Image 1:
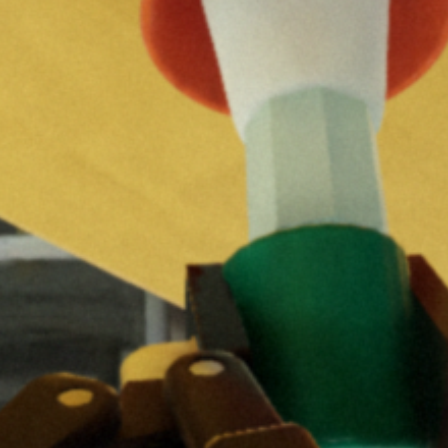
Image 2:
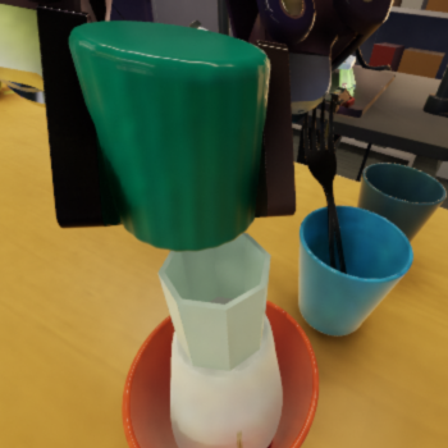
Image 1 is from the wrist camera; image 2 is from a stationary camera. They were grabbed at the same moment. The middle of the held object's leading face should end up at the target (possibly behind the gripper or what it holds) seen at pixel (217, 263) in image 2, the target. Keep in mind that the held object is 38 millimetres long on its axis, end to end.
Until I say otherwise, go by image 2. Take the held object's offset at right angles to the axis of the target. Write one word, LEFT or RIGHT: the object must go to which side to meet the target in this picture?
RIGHT
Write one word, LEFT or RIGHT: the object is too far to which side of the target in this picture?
LEFT
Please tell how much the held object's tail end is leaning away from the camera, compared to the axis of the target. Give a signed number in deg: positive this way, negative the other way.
-3
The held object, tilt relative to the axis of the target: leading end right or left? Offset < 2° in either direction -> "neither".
Left
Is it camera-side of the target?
No.
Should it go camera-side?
Yes.
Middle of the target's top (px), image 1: [321, 256]
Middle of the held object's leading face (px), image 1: [312, 265]
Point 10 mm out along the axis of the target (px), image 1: [325, 300]
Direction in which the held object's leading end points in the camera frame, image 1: [-0.02, -0.84, 0.55]
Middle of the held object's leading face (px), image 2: [192, 208]
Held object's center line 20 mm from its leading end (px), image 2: [186, 137]
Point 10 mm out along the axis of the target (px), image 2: [215, 234]
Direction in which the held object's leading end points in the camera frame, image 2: [-0.15, 0.73, 0.66]
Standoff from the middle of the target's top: 10 mm
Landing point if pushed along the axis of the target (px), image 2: [196, 234]
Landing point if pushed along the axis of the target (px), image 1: [308, 222]
